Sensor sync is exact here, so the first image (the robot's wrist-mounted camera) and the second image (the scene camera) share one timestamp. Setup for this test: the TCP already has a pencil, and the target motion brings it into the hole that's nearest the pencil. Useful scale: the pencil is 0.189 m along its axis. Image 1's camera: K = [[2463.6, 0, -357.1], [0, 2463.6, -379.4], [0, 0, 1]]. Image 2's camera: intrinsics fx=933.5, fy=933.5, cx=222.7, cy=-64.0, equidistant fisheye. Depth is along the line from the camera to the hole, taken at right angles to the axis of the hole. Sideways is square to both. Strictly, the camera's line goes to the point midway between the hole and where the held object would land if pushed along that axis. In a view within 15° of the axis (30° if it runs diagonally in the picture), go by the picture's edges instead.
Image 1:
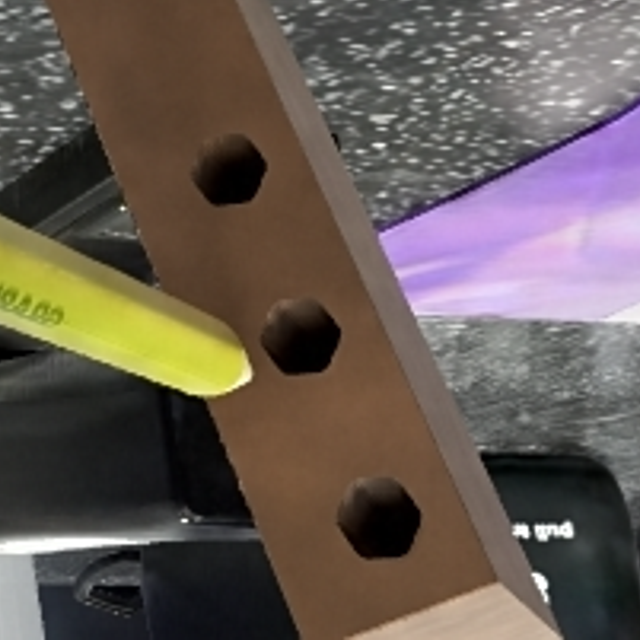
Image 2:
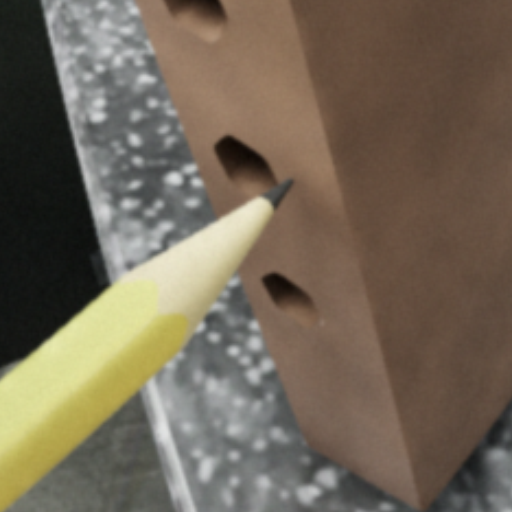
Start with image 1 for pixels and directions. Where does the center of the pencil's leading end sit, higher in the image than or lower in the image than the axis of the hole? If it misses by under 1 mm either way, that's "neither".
Lower
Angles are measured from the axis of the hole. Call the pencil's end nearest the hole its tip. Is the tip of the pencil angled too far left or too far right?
Too far right
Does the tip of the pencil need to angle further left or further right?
Further left
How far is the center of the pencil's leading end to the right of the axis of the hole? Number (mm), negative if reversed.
-5.2
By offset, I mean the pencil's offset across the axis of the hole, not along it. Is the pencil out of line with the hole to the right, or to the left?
left
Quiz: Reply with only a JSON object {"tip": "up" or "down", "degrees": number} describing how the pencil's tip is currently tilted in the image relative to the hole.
{"tip": "up", "degrees": 5}
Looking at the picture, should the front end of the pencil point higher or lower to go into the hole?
lower
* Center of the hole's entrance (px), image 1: [300, 336]
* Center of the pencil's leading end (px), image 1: [251, 376]
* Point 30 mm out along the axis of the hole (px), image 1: [232, 268]
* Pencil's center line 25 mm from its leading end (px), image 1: [183, 347]
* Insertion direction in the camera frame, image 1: [0.42, 0.44, 0.80]
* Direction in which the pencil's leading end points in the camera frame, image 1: [0.45, 0.36, 0.82]
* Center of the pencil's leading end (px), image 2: [291, 180]
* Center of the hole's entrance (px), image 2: [247, 171]
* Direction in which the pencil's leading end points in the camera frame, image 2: [0.64, -0.44, 0.62]
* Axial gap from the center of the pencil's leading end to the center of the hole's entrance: 0.3 mm
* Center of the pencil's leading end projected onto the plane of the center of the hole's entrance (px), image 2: [293, 178]
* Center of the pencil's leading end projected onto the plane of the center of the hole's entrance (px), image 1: [252, 376]
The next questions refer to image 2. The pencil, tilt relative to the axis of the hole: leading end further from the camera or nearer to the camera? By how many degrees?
5 deg further
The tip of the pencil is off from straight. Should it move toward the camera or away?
toward
